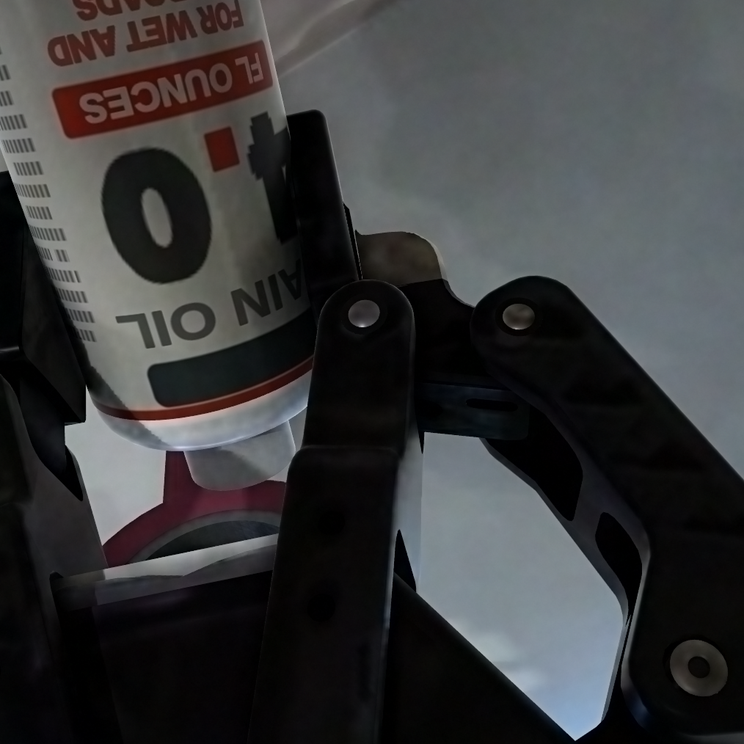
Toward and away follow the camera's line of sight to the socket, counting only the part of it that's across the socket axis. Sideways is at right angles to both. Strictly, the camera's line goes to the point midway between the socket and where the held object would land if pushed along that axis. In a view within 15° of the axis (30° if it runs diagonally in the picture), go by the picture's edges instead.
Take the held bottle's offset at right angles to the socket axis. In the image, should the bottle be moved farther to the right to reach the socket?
No
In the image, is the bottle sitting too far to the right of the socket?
Yes
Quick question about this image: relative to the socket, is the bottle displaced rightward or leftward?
It's displaced rightward.
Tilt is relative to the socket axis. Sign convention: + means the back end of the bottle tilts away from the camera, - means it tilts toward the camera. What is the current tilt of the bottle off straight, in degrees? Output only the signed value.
+15
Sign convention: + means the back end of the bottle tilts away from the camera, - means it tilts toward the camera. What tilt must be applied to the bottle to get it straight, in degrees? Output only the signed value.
-15
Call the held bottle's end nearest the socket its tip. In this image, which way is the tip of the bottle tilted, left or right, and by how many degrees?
Left, 4 degrees
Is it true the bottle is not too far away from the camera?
No
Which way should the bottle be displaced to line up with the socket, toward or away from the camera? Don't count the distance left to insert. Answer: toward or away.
toward
